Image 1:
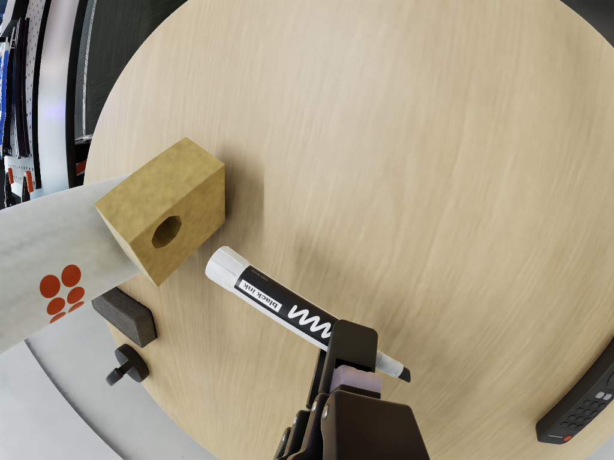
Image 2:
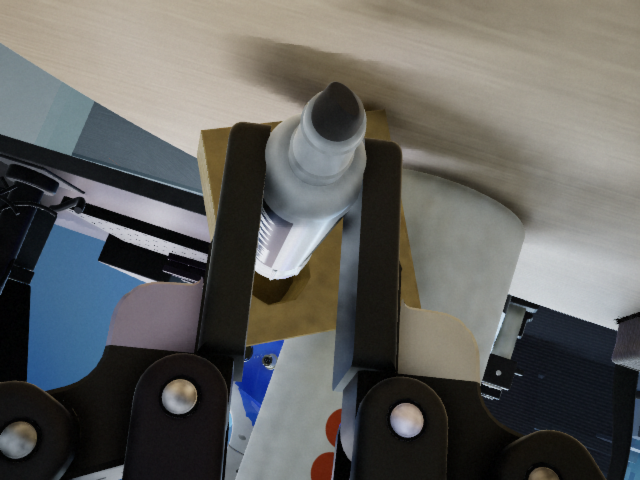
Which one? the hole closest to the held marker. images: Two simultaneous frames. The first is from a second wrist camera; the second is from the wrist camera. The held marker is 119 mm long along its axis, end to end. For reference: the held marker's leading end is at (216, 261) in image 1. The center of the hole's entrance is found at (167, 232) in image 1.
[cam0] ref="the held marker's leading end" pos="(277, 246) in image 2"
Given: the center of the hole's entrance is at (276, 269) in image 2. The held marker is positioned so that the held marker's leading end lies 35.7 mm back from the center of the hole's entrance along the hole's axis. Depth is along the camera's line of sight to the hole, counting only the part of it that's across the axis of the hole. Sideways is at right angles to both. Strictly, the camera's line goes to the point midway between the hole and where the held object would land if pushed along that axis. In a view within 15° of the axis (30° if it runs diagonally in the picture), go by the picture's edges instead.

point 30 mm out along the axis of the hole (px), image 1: (202, 264)
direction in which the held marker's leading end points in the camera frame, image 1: [-0.85, -0.50, 0.16]
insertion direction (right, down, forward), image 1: [-0.80, -0.58, 0.14]
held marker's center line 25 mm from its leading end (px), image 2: (284, 231)
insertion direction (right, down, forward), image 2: [-0.21, 0.10, 0.97]
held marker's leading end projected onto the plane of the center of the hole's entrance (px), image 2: (261, 256)
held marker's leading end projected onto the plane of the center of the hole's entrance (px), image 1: (172, 222)
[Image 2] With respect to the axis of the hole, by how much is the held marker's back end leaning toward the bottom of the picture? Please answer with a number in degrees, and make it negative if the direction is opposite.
-3
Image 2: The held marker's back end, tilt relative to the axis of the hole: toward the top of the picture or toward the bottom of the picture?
up
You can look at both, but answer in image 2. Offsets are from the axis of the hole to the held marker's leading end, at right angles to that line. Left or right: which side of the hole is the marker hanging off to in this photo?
left
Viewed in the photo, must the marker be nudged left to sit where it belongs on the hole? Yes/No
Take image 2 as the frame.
No
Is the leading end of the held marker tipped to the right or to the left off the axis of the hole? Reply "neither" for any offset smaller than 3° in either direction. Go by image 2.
right
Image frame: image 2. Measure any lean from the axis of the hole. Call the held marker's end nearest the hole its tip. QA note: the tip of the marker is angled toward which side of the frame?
Right
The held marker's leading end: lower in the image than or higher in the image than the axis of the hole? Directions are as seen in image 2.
higher
